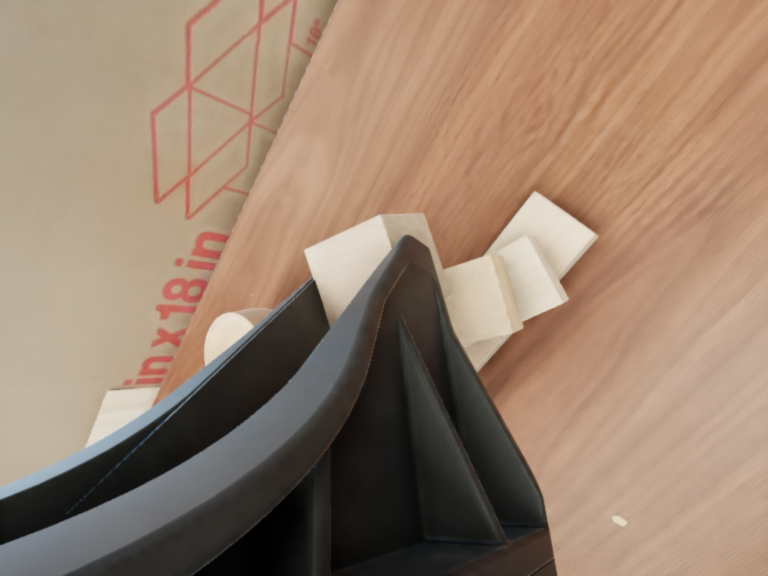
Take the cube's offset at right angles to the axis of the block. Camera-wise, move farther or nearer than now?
Nearer
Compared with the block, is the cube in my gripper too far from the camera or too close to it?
It's too far from the camera.
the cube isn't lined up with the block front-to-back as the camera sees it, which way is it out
back, away from the camera
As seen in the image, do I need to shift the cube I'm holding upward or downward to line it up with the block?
downward
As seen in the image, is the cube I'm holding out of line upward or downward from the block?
upward
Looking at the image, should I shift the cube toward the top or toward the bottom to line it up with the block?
Shift it toward the bottom of the image.
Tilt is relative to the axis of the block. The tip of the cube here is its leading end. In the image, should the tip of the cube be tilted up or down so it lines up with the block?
down
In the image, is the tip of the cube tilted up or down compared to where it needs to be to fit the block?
up
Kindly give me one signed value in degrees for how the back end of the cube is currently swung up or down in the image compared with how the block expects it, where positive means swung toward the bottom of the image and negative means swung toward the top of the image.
+8°
